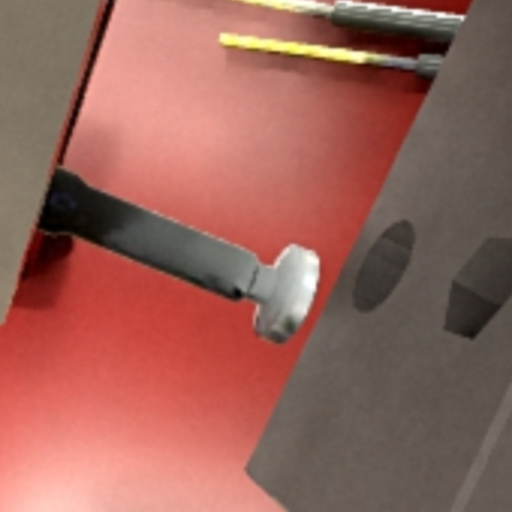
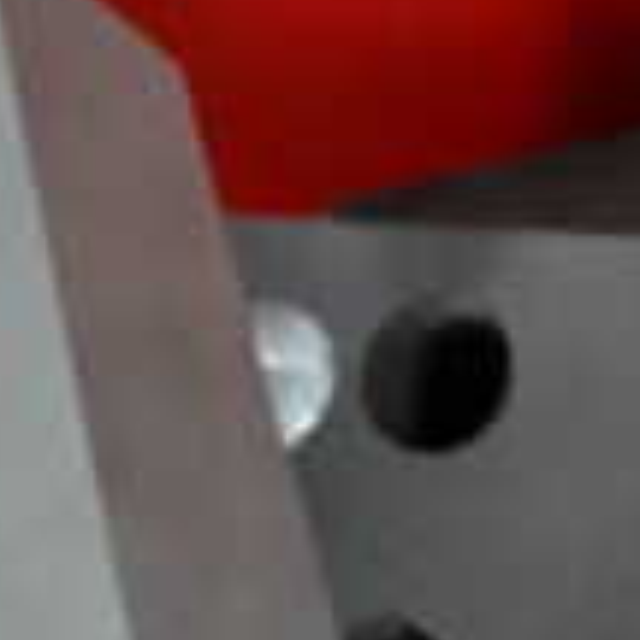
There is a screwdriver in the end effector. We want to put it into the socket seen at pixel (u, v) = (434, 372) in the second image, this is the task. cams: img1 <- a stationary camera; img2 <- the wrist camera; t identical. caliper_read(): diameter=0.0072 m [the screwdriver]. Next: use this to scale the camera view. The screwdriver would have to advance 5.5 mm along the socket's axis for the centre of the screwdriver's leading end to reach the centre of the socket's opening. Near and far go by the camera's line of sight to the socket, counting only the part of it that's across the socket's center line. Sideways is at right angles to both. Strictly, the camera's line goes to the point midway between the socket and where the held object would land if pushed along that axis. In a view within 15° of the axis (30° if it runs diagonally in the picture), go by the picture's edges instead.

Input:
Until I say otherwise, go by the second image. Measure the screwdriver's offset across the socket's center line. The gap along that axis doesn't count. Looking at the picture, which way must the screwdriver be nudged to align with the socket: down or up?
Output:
Up
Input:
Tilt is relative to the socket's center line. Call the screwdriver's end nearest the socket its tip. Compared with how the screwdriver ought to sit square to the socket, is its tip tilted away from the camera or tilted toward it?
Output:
Toward it
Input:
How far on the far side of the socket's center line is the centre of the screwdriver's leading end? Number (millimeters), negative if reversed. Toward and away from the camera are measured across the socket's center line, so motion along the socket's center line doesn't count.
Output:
3.9
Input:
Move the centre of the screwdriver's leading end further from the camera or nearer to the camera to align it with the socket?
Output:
Nearer
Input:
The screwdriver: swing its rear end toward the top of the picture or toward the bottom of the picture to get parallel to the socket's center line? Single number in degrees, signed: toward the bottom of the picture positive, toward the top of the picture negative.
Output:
1
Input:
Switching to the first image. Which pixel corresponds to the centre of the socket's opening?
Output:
[382, 266]
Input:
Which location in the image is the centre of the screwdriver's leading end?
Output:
[301, 300]
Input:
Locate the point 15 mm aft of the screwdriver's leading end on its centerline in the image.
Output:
[109, 222]
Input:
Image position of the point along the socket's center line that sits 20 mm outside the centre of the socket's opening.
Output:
[150, 144]
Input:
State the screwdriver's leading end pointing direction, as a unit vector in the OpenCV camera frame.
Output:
[0.92, 0.38, 0.07]
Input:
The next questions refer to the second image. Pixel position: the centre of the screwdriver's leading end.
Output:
[273, 384]
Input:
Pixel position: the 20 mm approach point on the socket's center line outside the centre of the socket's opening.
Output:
[226, 242]
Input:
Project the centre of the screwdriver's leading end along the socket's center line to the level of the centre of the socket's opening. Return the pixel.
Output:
[327, 414]
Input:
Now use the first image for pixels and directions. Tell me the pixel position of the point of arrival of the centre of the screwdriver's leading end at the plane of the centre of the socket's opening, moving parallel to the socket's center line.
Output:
[365, 333]
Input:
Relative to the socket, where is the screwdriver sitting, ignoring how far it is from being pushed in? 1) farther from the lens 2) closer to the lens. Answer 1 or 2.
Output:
2
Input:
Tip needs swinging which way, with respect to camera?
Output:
Away from the camera.
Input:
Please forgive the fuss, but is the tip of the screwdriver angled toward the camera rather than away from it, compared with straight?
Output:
Yes
